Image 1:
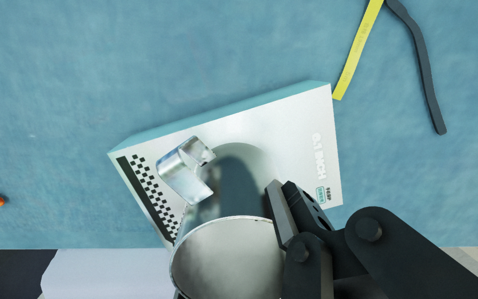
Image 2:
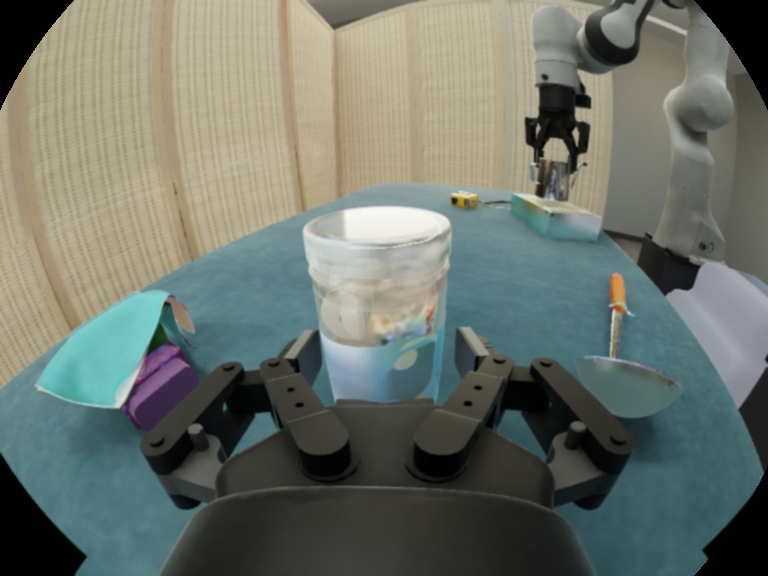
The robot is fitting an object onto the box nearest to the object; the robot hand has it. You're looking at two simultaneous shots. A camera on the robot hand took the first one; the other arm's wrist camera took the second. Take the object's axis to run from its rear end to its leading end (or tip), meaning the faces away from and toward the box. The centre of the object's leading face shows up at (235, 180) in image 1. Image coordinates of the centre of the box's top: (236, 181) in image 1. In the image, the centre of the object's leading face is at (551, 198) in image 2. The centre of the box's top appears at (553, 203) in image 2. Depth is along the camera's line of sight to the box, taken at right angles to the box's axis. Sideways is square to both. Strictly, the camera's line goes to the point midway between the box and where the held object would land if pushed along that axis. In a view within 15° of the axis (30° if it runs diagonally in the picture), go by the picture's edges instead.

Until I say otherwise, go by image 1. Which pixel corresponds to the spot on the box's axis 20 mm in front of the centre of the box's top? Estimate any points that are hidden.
(237, 194)
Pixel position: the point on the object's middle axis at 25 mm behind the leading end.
(236, 199)
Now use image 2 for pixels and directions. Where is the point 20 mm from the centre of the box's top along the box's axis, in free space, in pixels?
(554, 193)
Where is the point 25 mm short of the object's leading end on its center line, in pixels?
(552, 186)
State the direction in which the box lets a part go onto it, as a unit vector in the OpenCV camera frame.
[0.03, 0.89, 0.46]
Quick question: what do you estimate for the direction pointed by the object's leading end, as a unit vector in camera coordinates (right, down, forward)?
[0.03, 0.88, 0.47]
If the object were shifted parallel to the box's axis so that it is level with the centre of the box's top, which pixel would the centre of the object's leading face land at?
(550, 202)
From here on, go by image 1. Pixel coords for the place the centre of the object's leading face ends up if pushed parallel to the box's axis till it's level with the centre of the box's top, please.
(235, 175)
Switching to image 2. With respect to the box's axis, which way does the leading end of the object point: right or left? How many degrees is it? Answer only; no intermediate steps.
1 degree left
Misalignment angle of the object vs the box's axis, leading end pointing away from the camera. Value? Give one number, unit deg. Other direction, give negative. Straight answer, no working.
1
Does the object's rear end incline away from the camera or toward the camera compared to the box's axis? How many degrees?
1 degree toward
